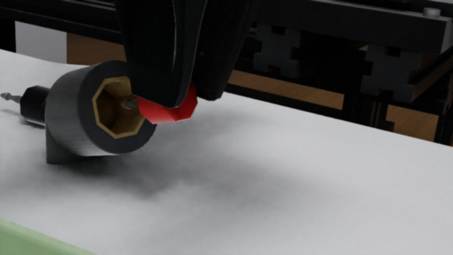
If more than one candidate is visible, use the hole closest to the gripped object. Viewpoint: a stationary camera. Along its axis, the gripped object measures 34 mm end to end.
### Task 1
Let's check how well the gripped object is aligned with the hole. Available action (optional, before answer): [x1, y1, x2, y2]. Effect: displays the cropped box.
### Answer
[60, 50, 180, 170]
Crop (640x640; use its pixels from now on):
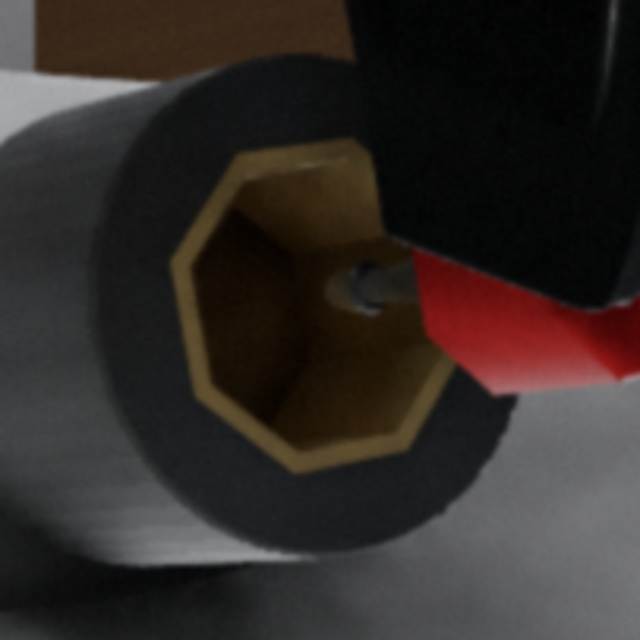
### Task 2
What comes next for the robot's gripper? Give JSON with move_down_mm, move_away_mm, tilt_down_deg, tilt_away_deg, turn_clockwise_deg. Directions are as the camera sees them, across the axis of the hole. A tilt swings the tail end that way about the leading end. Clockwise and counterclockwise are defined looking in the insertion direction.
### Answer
{"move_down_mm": 0.8, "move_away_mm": 0.4, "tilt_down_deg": -1, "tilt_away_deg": -6, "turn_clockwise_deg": 0}
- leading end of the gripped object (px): (333, 292)
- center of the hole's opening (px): (323, 304)
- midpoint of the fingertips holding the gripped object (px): (627, 293)
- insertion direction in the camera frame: [-0.65, 0.05, 0.76]
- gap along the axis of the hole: 2.4 mm
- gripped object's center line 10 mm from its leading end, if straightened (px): (406, 280)
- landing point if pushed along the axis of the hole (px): (316, 295)
